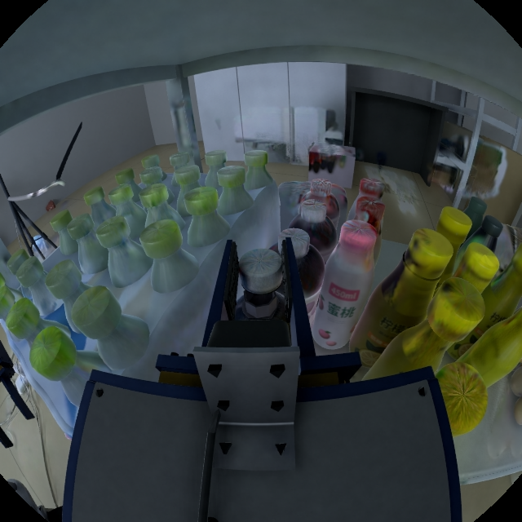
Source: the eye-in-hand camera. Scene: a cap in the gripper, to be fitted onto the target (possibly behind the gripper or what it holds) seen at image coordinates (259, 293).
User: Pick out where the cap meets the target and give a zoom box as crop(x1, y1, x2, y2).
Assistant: crop(200, 240, 300, 340)
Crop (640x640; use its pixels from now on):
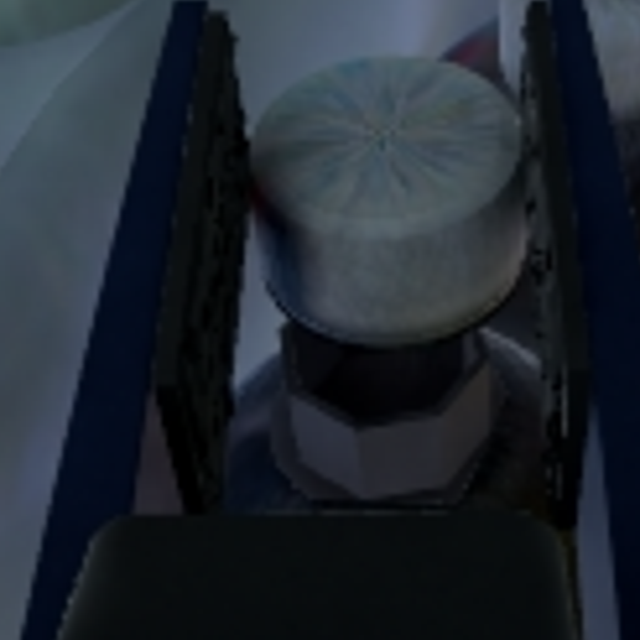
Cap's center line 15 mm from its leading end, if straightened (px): (385, 158)
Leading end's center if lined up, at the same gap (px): (375, 281)
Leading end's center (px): (393, 249)
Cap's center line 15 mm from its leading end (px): (385, 157)
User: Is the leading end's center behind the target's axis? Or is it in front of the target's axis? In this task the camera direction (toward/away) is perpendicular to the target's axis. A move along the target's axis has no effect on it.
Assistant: Behind
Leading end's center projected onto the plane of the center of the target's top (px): (399, 312)
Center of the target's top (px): (381, 344)
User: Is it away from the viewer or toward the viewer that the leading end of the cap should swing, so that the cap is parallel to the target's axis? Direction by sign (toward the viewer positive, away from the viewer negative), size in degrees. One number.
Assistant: 0
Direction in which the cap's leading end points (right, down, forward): [0.07, 0.74, 0.67]
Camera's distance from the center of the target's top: 18.2 cm
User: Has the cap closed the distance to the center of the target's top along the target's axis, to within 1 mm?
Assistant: No
